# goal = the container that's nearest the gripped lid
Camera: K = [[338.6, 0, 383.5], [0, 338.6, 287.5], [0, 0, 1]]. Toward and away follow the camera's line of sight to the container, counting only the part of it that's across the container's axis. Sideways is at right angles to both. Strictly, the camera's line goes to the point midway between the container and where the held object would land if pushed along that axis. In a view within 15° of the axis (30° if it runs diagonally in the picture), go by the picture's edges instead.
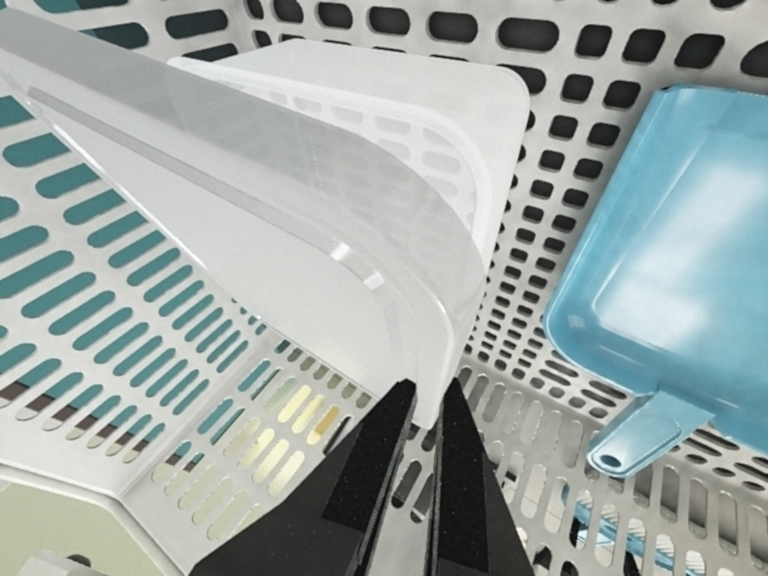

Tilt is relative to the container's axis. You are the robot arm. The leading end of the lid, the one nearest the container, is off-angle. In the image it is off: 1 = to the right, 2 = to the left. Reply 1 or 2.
2
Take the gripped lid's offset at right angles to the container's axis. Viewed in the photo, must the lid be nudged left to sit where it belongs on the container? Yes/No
No
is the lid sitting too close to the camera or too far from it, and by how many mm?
too close to the camera, 16 mm
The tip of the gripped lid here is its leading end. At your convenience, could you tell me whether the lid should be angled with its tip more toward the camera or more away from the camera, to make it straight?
Away
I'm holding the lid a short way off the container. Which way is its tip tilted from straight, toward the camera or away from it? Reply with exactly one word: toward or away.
toward
